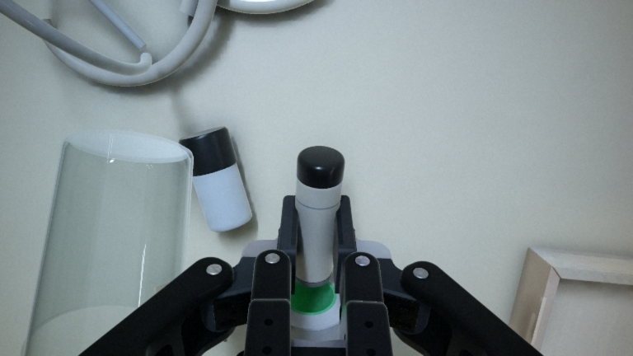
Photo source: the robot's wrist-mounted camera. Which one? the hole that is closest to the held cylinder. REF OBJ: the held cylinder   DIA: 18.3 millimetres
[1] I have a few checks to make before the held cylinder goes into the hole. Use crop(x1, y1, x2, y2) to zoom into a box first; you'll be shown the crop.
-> crop(210, 100, 460, 350)
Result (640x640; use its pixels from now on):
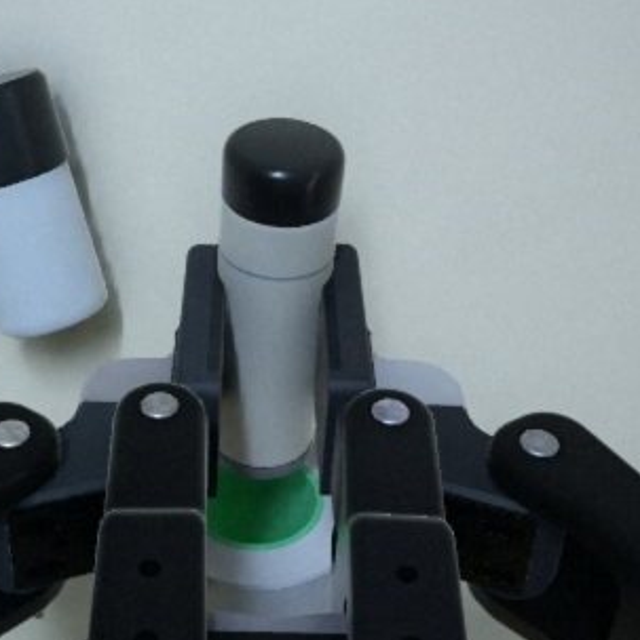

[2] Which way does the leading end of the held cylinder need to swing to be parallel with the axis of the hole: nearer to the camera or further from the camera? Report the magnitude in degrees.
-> 1° nearer

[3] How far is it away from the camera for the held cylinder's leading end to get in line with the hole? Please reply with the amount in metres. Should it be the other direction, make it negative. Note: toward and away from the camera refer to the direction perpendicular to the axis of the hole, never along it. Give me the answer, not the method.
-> -0.0045

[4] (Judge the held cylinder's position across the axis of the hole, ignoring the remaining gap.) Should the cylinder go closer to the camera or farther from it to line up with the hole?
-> Closer

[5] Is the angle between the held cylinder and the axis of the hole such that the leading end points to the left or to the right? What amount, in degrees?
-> 0°

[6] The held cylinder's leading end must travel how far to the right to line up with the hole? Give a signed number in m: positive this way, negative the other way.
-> -0.0003

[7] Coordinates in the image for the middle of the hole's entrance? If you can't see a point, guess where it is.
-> x=254, y=496

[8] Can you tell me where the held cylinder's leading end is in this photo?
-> x=260, y=442

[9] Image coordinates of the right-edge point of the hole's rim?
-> x=316, y=500

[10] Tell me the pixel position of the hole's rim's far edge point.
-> x=257, y=453

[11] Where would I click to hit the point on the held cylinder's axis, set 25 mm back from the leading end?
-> x=269, y=330

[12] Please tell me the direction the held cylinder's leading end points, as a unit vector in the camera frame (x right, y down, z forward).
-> [-0.07, 0.84, 0.53]

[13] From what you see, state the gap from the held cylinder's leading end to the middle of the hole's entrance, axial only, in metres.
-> 0.0085

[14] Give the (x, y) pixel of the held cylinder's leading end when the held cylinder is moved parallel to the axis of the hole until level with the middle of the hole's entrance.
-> x=257, y=478

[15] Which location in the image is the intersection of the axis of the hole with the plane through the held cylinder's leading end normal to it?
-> x=257, y=460

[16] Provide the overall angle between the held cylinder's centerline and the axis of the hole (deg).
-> 1
